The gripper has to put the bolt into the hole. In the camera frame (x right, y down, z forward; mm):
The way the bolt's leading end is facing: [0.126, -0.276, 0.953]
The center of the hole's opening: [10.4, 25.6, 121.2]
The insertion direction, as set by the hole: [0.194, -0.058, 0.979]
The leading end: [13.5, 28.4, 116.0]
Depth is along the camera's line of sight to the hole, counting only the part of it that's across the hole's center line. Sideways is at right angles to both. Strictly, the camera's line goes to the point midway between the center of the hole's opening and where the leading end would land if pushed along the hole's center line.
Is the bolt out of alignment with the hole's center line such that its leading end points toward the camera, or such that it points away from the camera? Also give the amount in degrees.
Toward, 11°

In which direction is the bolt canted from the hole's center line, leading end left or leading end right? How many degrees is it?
Left, 7°

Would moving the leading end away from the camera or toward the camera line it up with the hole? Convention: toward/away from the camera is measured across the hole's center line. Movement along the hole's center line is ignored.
Toward

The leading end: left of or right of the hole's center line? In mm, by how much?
Right, 4.6 mm
